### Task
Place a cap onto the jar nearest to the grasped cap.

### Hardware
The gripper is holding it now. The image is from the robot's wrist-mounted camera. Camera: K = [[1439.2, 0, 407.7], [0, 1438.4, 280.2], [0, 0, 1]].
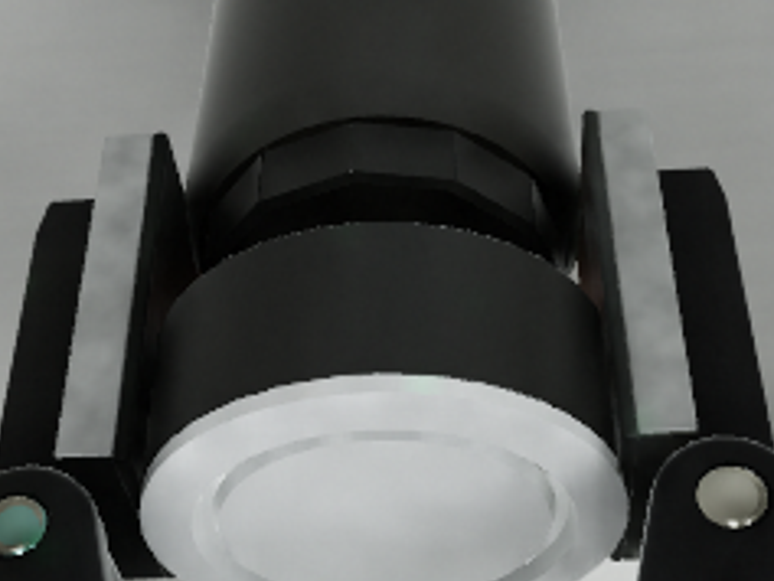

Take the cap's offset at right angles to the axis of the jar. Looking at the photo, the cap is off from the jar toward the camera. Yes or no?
Yes
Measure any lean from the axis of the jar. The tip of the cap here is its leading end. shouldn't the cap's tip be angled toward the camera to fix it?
no
